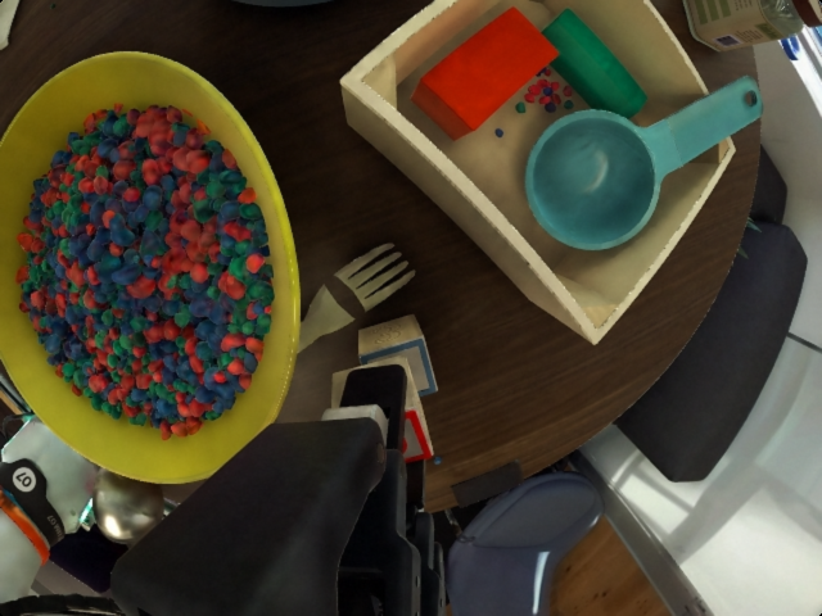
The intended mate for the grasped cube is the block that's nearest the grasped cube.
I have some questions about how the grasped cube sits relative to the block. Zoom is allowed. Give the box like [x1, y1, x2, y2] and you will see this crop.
[280, 260, 490, 470]
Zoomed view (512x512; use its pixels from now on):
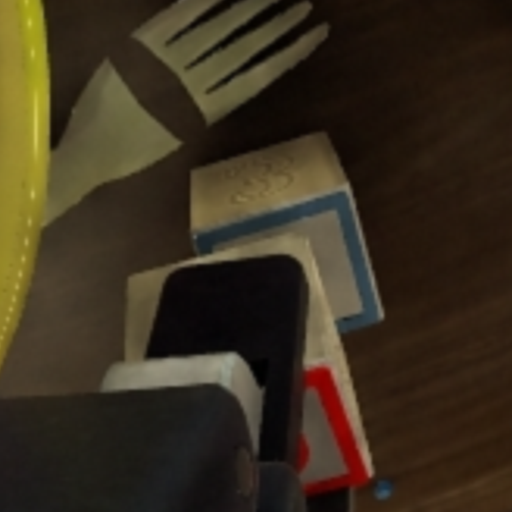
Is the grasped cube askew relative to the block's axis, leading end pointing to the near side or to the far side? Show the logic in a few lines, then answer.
Leading end at (240, 315)
10 mm back along its center line: (245, 357)
If it were straight, that would be at (243, 347)
The difference has a component of 10.6 px to the far side
At about 5.12 px/mm, that's 10.6 / 5.12 = 2.1 mm
Its tail end leans asin(2.1 / 10) = 12° that way, so its leading end points to the near side
Answer: near side
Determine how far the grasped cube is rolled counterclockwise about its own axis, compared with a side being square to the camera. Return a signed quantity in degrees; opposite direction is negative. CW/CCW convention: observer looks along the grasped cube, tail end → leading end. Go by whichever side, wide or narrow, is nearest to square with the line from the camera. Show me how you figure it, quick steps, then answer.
Across its leading end, its midline runs from (157, 337) to (324, 292)
Square to the camera, that would run from (152, 324) to (327, 305)
So it's rolled about 12° counterclockwise
Answer: 12
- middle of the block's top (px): (290, 281)
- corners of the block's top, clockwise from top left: (191, 236), (347, 190), (383, 321), (238, 364)
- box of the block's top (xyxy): [191, 190, 383, 364]
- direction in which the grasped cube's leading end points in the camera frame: [-0.15, -0.50, 0.85]
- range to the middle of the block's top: 15.7 cm
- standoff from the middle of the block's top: 10.1 mm
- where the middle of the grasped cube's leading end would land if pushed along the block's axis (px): (237, 286)
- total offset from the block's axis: 9.8 mm
